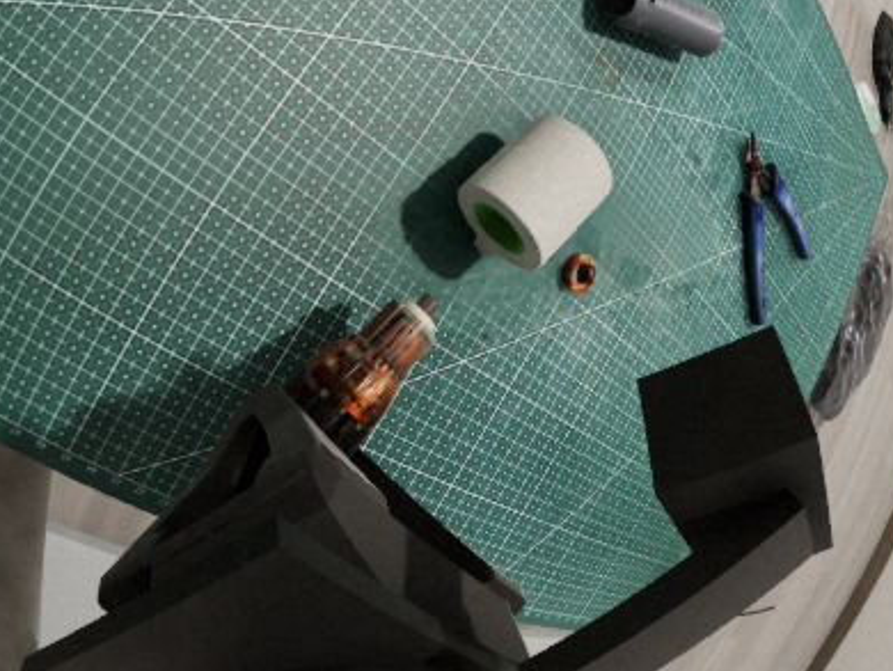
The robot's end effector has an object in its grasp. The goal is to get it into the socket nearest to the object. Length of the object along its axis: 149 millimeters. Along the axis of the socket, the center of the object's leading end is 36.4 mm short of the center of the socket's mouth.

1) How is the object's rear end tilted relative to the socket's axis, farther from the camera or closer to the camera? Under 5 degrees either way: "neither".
neither
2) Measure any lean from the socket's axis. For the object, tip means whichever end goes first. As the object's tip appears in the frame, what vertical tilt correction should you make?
Tip tilted down
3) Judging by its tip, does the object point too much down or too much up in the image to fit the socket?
up
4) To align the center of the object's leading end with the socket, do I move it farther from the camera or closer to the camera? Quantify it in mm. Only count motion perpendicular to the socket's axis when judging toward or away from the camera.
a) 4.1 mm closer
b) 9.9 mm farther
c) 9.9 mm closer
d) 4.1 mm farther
b
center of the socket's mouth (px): [498, 228]
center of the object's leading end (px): [433, 299]
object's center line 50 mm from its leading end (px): [321, 414]
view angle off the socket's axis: 68 degrees
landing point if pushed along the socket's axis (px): [509, 224]
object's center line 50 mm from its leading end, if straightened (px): [317, 411]
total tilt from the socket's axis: 2 degrees
